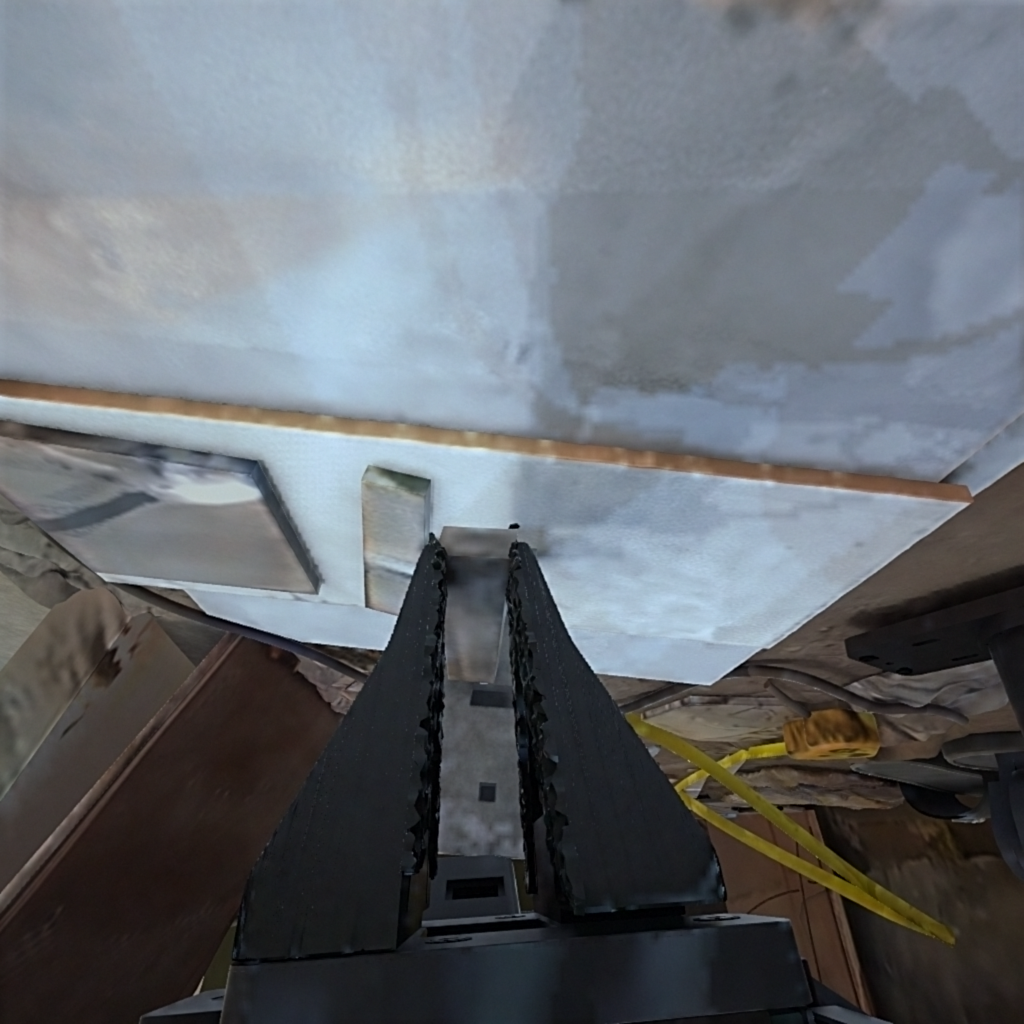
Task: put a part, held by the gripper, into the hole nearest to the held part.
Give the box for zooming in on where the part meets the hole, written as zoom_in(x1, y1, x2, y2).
zoom_in(410, 570, 550, 710)
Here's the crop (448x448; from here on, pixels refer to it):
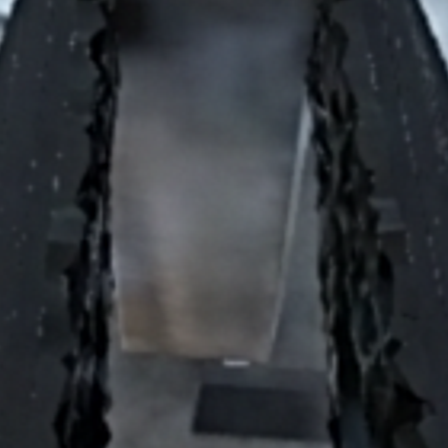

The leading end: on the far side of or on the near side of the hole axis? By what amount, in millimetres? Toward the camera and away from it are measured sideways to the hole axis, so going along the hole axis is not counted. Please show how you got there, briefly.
Leading end at (202, 327), hole at (269, 402)
Gap along the axis ≈ 4.7 mm
Pushed straight in, it lands at (202, 338)
Its miss has a component of 56.8 px to the far side
Scale that way ≈ 8.2 px/mm
Offset = 56.8 / 8.2 = 6.9 mm
Final answer: 6.9 mm to the far side

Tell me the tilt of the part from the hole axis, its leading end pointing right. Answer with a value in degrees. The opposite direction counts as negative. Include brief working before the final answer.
Leading end at (202, 327)
50 mm back along its center line: (204, 182)
If it were straight, that would be at (210, 177)
The difference has a component of 4.7 px left
At about 10.17 px/mm, that's 4.7 / 10.17 = 0.5 mm
Its back end leans asin(0.5 / 50) = 1° that way, so its leading end points right
Final answer: 1
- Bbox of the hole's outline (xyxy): [187, 361, 349, 443]
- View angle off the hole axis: 14°
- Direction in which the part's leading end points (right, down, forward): [-0.06, 0.53, 0.85]
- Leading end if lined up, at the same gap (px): (271, 392)
